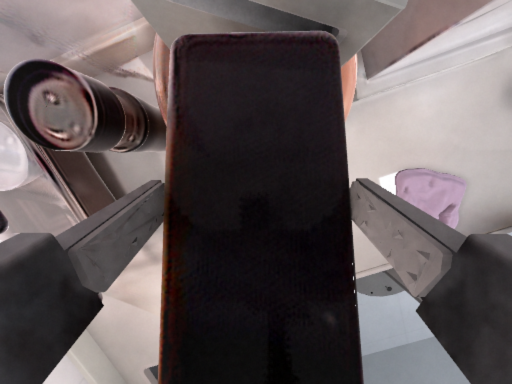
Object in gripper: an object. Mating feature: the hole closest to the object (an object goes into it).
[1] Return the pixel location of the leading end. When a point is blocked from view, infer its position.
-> (253, 39)

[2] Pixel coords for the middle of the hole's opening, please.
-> (250, 14)

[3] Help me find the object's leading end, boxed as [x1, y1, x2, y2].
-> [178, 27, 329, 49]

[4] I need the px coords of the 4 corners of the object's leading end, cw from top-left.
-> (178, 32), (329, 27), (322, 46), (186, 49)

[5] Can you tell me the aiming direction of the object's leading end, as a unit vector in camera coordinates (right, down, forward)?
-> [-0.02, -0.99, 0.10]

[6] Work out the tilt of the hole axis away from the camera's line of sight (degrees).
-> 57.6°

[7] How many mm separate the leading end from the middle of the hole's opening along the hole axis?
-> 9.1 mm

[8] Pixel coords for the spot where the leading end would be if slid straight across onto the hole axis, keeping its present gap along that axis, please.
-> (246, 36)

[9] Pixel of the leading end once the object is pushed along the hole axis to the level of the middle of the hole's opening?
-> (258, 17)

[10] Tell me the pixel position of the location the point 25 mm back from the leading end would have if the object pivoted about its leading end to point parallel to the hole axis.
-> (242, 95)

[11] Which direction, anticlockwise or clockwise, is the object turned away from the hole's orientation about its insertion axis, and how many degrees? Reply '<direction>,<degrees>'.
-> anticlockwise,4.3

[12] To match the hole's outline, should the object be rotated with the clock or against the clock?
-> with

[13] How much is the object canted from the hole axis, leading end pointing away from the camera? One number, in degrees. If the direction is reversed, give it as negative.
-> 20.9

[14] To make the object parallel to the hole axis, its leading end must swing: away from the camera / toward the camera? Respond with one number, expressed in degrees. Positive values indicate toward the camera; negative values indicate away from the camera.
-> 20.9

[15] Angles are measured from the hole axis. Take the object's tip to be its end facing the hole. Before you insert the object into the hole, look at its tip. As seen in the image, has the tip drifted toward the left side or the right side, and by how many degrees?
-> The left side, 10.4 degrees

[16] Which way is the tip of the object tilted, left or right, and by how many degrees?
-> Left, 10.4 degrees

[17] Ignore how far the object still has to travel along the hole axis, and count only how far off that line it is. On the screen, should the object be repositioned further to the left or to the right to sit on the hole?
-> It should be repositioned further to the left.

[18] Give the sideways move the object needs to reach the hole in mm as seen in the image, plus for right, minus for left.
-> -3.4 mm
